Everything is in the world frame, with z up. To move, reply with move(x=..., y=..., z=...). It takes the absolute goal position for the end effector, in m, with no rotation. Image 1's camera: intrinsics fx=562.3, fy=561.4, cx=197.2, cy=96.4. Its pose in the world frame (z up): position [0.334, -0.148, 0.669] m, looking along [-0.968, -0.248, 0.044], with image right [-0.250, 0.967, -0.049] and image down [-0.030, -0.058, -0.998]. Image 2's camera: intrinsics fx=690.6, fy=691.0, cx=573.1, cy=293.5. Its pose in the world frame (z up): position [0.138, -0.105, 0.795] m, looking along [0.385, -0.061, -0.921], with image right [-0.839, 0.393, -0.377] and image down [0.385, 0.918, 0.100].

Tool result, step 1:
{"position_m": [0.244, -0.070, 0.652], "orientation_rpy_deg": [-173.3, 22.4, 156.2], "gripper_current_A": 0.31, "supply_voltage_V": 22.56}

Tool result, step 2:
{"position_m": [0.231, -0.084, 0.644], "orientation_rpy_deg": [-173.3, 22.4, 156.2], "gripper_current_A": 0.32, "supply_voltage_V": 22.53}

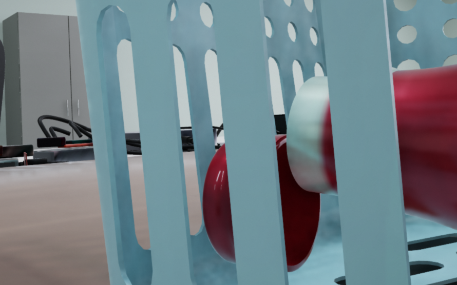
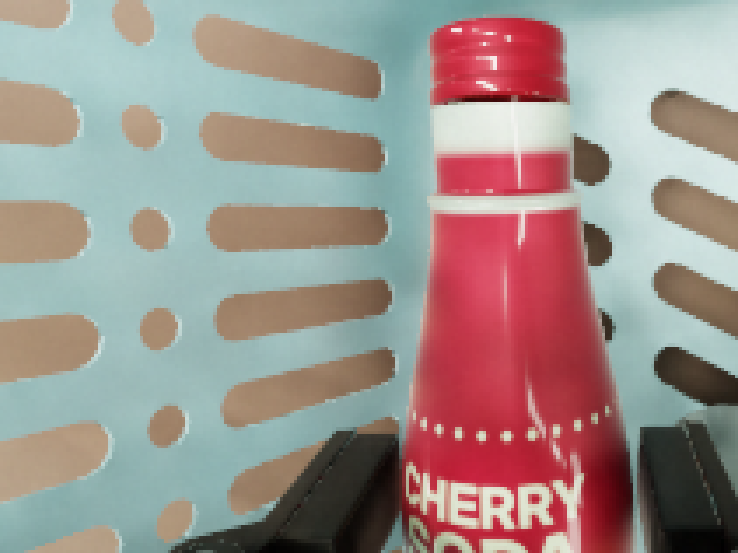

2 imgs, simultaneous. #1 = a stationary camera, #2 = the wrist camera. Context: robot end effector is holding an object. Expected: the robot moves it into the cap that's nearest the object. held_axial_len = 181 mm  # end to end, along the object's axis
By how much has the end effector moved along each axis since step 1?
[-0.013, -0.014, -0.008]
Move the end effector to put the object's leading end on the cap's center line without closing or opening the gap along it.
move(x=0.239, y=-0.087, z=0.628)
